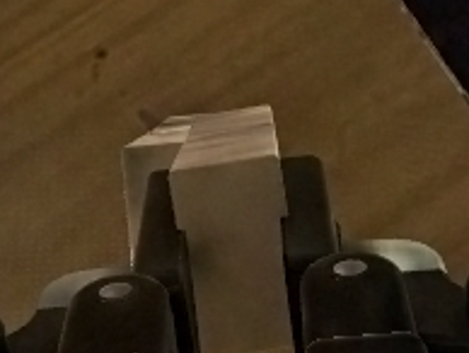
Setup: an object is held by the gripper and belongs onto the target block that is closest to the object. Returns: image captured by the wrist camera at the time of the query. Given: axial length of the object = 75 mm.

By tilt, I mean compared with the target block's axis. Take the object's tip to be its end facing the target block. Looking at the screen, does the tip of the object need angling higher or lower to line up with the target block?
Lower
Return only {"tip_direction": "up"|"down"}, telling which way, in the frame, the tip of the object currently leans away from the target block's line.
{"tip_direction": "up"}
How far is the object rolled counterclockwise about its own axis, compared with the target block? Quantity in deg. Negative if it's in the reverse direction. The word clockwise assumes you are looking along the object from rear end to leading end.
3
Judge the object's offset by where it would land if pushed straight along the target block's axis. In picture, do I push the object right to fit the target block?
No
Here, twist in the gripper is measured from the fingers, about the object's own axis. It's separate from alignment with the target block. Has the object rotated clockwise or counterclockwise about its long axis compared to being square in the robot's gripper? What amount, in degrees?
counterclockwise, 3 deg
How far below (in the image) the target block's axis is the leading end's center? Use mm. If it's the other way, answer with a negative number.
-7.4
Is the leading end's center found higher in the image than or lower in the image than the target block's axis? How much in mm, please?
higher, 7.4 mm
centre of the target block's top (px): (163, 207)
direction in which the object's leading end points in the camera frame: [0.08, 0.08, 0.99]
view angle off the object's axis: 8 deg
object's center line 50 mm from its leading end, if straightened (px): (238, 206)
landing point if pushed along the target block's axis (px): (243, 170)
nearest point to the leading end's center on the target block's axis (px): (159, 212)
